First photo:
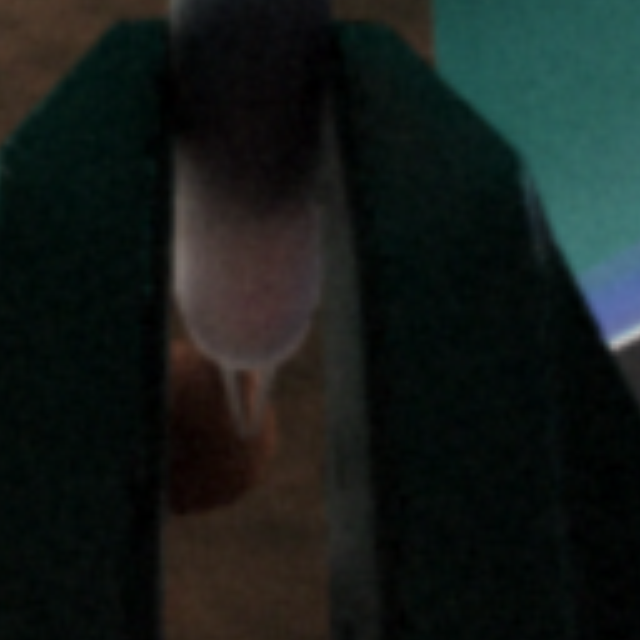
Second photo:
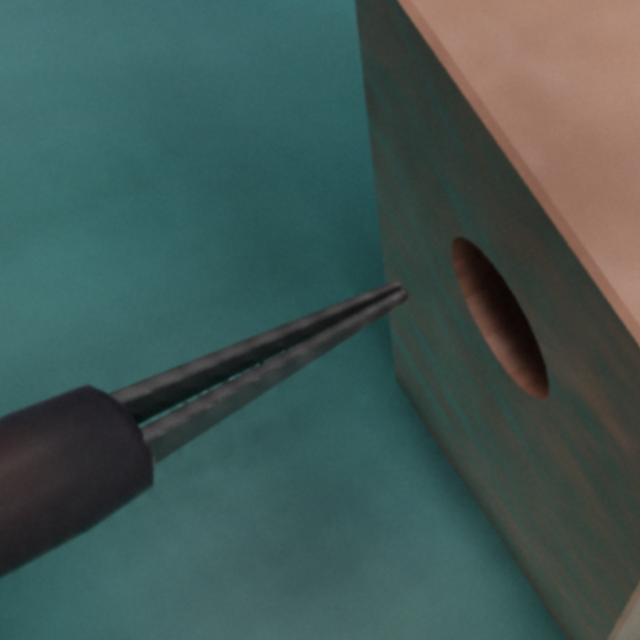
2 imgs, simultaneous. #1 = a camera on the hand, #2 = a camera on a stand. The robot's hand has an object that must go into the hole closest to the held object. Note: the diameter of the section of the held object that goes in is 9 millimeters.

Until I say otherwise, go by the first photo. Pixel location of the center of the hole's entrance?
(178, 427)
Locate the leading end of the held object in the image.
(247, 431)
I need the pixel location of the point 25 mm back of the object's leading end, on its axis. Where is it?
(248, 300)
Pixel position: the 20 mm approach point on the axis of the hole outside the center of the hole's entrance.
(196, 288)
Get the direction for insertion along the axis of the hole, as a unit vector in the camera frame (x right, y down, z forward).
[-0.02, 0.45, 0.89]
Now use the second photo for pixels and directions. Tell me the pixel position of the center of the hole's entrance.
(499, 320)
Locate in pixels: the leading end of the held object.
(403, 289)
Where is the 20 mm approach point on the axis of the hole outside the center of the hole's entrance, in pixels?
(268, 442)
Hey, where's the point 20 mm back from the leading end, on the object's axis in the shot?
(160, 415)
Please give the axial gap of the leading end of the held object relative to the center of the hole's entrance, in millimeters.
5.8
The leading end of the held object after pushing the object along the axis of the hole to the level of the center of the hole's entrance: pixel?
(469, 255)
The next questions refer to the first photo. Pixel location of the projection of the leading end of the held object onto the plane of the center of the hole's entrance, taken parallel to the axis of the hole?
(240, 468)
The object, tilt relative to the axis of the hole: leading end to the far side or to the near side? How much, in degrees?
9° to the far side
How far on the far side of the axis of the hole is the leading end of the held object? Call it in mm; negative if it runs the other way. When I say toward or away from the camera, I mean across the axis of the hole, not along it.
-2.6
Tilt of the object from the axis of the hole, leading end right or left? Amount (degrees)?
3° right
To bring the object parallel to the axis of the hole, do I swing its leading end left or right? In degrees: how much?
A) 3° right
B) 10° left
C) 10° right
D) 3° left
D
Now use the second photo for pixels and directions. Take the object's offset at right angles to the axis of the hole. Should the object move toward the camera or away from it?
away
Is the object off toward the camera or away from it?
toward
